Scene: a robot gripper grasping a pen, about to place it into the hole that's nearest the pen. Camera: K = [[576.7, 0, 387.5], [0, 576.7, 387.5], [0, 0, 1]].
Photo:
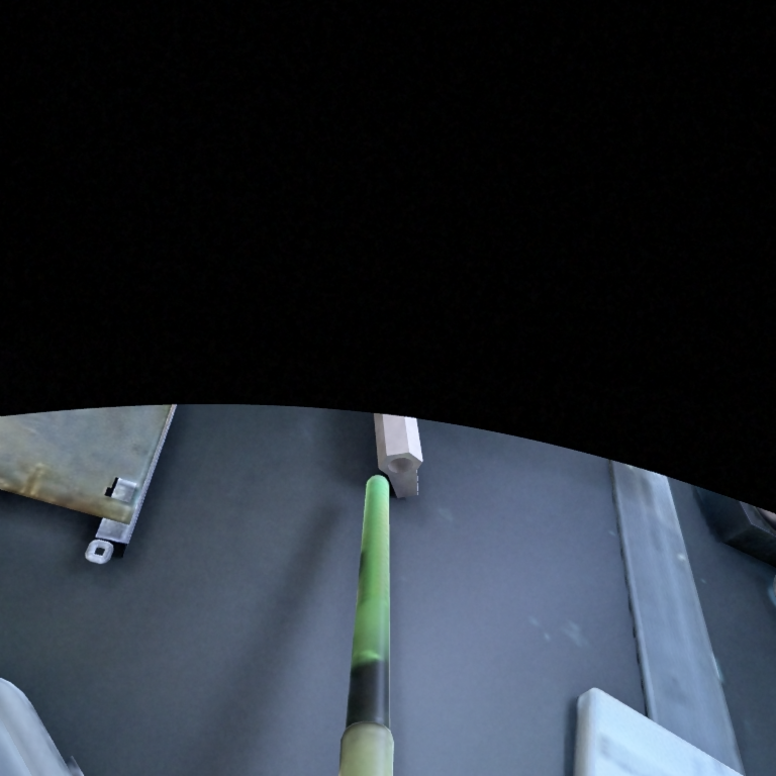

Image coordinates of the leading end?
x=377, y=481

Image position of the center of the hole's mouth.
x=400, y=465

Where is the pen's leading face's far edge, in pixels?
x=378, y=490

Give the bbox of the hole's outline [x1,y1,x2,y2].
[388, 457, 413, 472]

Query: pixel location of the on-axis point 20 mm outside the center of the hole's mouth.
x=406, y=511

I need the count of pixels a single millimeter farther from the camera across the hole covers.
1.6

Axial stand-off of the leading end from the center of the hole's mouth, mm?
7.5 mm

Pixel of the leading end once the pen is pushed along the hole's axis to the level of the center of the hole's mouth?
x=376, y=464

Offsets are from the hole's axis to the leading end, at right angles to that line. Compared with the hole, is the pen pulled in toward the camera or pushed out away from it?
Pulled in

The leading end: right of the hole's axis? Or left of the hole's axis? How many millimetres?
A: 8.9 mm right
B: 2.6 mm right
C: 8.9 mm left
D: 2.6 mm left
C

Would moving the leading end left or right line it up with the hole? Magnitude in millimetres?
8.9 mm right

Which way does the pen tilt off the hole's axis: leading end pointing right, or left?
Right

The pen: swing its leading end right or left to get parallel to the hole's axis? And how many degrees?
4° left

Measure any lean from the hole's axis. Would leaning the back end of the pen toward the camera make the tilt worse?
Yes

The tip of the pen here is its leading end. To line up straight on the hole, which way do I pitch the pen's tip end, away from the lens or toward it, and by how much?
Toward the lens, 18°
